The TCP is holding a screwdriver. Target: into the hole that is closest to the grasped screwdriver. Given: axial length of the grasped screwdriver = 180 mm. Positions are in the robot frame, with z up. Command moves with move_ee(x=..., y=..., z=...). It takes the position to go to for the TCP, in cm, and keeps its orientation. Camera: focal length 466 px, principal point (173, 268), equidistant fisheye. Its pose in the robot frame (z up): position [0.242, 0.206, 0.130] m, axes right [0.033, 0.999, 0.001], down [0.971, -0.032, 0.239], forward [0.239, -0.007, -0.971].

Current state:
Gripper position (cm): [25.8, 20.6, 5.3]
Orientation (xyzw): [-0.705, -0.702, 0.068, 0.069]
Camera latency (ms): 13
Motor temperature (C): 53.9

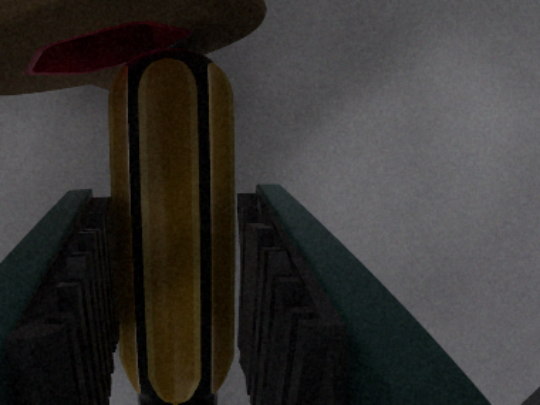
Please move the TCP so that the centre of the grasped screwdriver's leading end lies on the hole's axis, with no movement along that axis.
move_ee(x=26.0, y=19.7, z=6.0)
